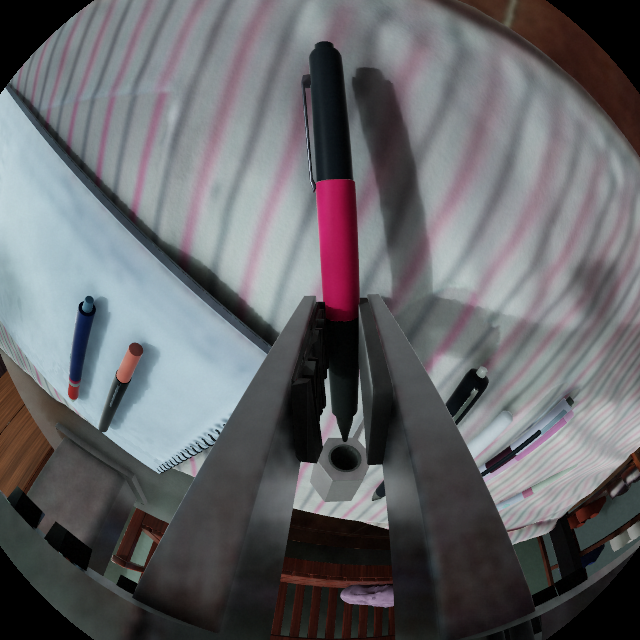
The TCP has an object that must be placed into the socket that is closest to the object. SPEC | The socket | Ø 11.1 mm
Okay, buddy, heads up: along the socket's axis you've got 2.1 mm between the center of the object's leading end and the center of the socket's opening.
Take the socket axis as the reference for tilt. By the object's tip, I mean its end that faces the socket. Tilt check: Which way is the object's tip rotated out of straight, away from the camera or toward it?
The tip is rotated 5° toward the camera.
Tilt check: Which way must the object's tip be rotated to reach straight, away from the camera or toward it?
The tip must be rotated 5° away from the camera.
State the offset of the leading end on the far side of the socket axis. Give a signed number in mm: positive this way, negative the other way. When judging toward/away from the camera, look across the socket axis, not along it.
6.8
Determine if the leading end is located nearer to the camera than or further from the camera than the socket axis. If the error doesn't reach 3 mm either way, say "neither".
further
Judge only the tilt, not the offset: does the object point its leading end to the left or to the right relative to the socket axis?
right
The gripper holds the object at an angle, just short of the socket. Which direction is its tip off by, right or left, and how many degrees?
Right, 13 degrees
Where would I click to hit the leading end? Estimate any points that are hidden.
(345, 440)
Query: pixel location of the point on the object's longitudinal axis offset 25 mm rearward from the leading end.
(344, 390)
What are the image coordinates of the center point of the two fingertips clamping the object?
(342, 325)
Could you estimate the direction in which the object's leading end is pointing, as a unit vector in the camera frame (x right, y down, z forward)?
[0.06, 0.93, 0.36]
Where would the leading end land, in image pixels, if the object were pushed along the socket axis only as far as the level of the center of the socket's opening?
(344, 442)
